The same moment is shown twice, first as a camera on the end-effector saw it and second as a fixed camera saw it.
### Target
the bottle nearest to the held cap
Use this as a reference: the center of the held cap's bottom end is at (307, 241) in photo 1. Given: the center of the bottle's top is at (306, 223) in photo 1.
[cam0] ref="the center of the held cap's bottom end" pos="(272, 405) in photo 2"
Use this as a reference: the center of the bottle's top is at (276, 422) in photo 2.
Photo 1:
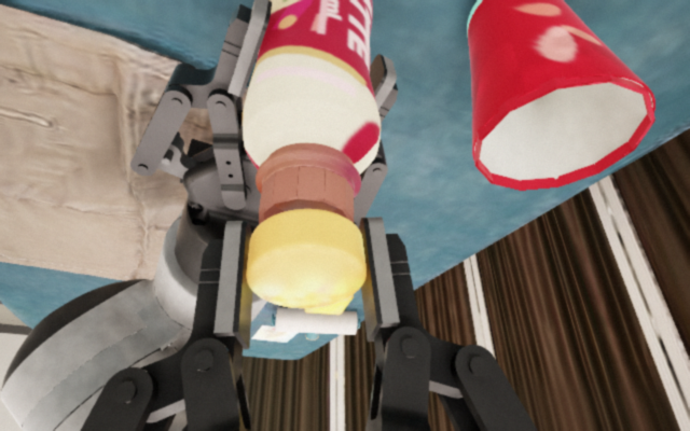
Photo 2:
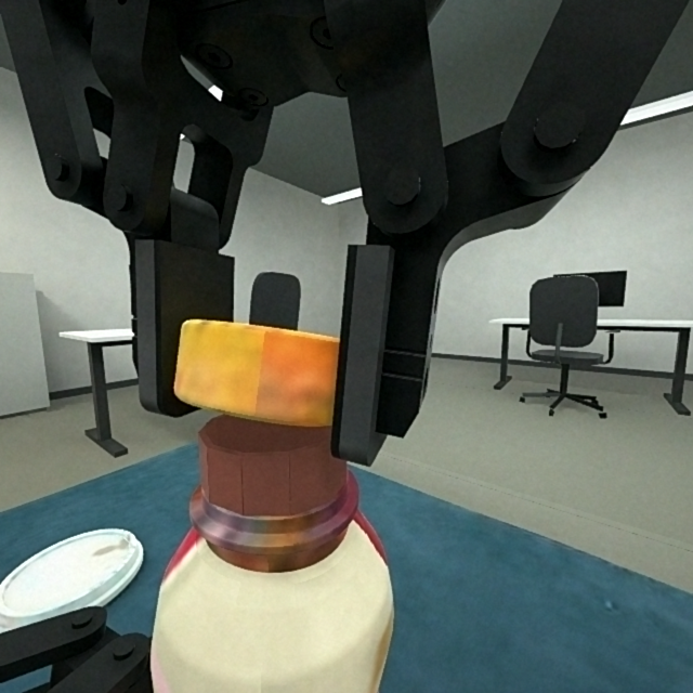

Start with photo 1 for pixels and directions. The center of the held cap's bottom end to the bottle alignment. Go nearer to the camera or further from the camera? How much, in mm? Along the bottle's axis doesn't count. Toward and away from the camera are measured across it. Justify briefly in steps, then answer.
Photo 1: leading end at (307, 241), bottle at (306, 223)
Photo 2: leading end at (272, 405), bottle at (276, 422)
Let g be the gap along the axis, d the offset away from photo 1's camera, and s the offset to the right in photo 1
s ≈ 1.1 mm
In photo 1 it looks 5.9 mm out along the axis: 0.87 g + 0.49 d = 5.9
In photo 2 it looks 3.9 mm out along the axis: 0.94 g - 0.28 d - 0.19 s = 3.9
Solving: g = 5.2 mm, d = 2.8 mm
=> Nearer, 2.8 mm
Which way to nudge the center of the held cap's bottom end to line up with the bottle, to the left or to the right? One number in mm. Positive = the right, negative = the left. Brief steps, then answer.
Leading end at (307, 241), bottle at (306, 223)
Gap along the axis ≈ 5.2 mm
Pushed straight on, it lands at (308, 228)
Its miss has a component of 3.1 px to the right
Scale that way ≈ 2.85 px/mm
Offset = 3.1 / 2.85 = 1.1 mm
=> -1.1
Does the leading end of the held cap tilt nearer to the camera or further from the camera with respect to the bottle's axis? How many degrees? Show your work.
Leading end at (307, 241)
10 mm back along its center line: (308, 265)
If it were straight, that would be at (305, 267)
The difference has a component of 2.0 px nearer to the camera
At about 1.19 px/mm, that's 2.0 / 1.19 = 1.7 mm
Its back end leans asin(1.7 / 10) = 10° that way, so its leading end points further from the camera
=> Further, 10°
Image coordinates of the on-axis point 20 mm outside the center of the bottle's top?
(301, 277)
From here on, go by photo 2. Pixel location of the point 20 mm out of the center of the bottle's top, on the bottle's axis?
(272, 337)
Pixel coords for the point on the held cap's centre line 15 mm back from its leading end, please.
(280, 338)
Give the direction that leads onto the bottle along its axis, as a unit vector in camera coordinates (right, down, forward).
[0.01, 0.99, 0.12]
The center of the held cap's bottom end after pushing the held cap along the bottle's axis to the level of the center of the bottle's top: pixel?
(273, 427)
